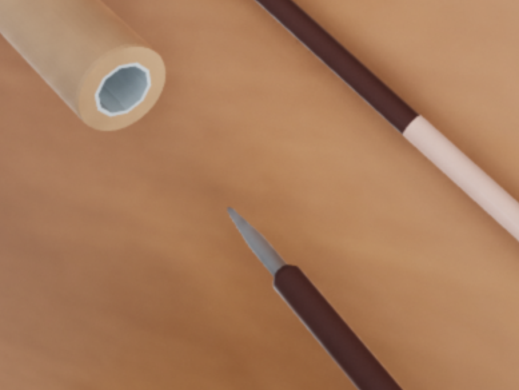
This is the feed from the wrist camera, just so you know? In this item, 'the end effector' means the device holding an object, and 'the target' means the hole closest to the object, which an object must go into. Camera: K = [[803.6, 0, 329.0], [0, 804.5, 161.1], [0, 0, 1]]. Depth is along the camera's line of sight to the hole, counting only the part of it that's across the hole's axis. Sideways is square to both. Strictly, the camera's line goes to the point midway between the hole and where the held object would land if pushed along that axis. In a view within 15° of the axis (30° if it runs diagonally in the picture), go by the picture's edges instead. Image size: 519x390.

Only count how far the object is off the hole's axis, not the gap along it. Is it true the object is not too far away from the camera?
No
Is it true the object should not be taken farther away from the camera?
Yes
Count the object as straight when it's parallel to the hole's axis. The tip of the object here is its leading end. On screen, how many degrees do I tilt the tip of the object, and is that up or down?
4°, down
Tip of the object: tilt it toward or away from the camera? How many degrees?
Away, 9°
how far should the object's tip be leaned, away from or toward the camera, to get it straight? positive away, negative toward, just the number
+9°
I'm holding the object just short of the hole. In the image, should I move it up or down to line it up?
up
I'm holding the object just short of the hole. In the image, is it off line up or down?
down
